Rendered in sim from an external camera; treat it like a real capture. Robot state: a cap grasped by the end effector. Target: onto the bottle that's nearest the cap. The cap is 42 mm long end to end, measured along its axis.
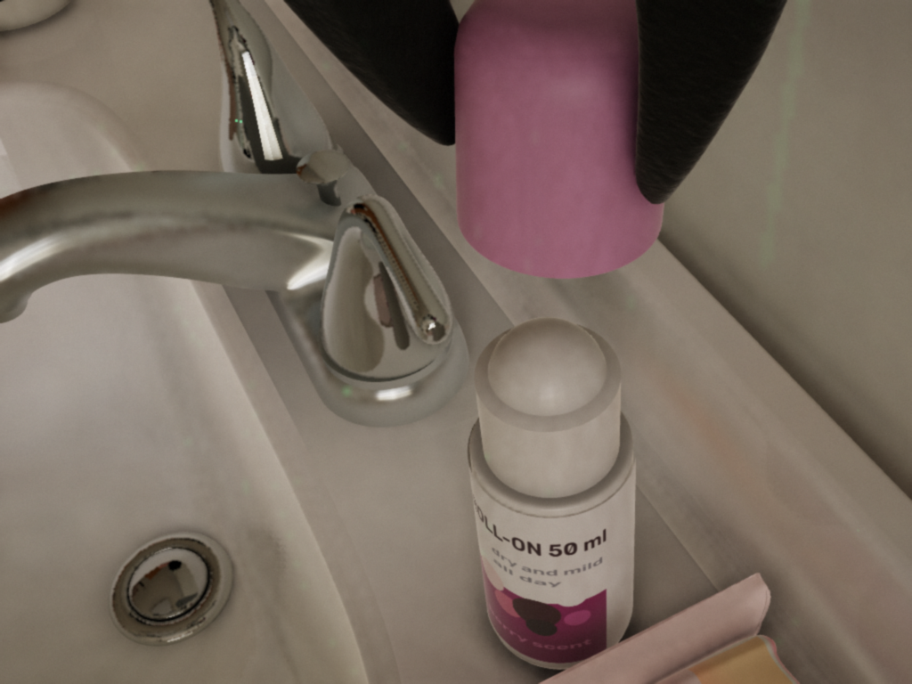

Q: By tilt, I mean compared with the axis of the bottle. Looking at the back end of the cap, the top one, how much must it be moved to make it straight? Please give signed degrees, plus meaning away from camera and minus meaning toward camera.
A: -5°
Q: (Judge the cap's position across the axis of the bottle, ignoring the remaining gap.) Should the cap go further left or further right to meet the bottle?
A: left
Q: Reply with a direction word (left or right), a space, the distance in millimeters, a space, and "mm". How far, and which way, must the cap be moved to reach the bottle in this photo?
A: left 3.6 mm
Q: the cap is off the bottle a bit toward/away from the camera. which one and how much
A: away, 1.1 mm
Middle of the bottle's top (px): (545, 336)
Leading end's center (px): (558, 213)
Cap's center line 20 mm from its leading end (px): (563, 117)
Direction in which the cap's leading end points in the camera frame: [0.02, 0.73, 0.68]
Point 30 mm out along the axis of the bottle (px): (539, 225)
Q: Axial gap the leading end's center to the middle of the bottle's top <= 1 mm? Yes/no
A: No
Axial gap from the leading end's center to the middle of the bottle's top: 31.5 mm
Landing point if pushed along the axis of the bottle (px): (563, 331)
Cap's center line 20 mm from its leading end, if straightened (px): (555, 123)
